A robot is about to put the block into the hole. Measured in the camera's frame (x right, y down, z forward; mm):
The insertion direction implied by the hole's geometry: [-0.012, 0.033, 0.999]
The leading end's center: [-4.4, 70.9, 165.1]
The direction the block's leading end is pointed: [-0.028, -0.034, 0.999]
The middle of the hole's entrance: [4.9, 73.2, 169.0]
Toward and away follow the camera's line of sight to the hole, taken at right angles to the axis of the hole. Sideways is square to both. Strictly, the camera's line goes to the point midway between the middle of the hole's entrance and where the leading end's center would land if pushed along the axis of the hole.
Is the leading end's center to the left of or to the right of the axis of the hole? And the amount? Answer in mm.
Left, 9.3 mm
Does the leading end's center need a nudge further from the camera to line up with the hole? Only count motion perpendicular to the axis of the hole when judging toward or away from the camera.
Yes
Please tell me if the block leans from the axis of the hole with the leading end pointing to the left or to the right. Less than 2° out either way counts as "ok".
ok
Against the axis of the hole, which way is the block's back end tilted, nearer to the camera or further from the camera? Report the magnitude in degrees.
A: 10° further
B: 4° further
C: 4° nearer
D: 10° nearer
B
